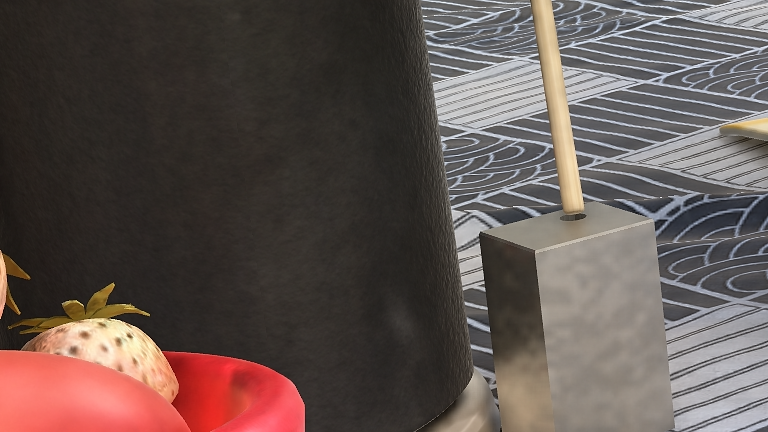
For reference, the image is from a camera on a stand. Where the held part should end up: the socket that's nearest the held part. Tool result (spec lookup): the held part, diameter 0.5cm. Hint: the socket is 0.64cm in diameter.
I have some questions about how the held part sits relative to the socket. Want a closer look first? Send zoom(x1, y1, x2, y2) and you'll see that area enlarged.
zoom(490, 110, 660, 280)
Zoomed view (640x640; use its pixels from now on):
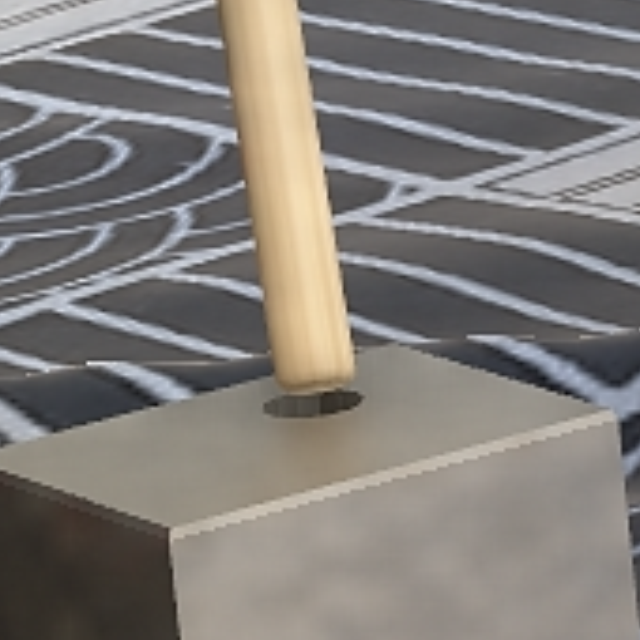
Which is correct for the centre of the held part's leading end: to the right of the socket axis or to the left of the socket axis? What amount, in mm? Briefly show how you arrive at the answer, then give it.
Bottom at (317, 387), socket at (312, 403)
Gap along the axis ≈ 1.0 mm
Pushed straight in, it lands at (319, 402)
Its miss has a component of 6.6 px to the right
Scale that way ≈ 16.35 px/mm
Offset = 6.6 / 16.35 = 0.4 mm
So: 0.4 mm right
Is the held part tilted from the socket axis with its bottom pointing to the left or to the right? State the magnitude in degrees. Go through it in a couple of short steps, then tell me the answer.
Bottom at (317, 387)
20 mm back along its center line: (267, 72)
If it were straight, that would be at (283, 71)
The difference has a component of 15.6 px to the left
At about 16.37 px/mm, that's 15.6 / 16.37 = 1.0 mm
Its upper end leans asin(1.0 / 20) = 3° that way, so its bottom points to the right
So: 3° right
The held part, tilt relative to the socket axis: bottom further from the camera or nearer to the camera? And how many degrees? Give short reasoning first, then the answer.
If it were straight, the held part would be seen about 75° from end-on
It's seen about 100° from end-on
Its upper end leans 100 - 75 = 25° further from the camera, so its bottom points nearer to the camera
So: 25° nearer
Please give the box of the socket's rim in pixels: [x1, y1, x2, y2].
[261, 389, 364, 418]
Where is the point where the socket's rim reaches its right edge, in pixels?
(364, 398)
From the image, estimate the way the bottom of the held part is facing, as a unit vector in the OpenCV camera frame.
[0.14, 0.97, -0.19]
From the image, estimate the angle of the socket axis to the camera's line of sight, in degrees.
75
